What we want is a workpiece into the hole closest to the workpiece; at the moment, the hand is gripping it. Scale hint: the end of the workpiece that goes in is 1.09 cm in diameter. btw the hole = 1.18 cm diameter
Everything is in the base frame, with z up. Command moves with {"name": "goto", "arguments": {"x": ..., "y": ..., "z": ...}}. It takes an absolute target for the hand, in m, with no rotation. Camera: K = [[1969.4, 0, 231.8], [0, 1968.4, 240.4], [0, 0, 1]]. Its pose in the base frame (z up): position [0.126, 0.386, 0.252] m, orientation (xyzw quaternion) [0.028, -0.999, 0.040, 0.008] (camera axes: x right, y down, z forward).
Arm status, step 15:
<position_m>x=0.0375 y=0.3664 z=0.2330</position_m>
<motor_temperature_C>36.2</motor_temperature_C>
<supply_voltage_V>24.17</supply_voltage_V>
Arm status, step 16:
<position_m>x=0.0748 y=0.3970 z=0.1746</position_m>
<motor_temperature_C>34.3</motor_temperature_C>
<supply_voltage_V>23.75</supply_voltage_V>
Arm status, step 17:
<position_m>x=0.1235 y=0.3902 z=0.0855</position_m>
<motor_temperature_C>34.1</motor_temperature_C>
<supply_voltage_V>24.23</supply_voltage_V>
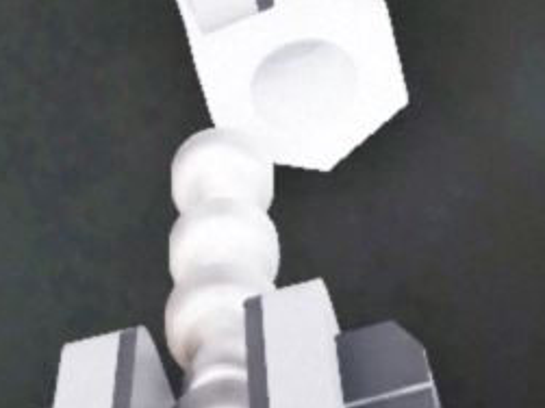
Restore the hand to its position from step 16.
{"name": "goto", "arguments": {"x": 0.0748, "y": 0.3970, "z": 0.1746}}
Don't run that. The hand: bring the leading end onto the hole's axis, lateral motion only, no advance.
{"name": "goto", "arguments": {"x": 0.1148, "y": 0.3827, "z": 0.0903}}
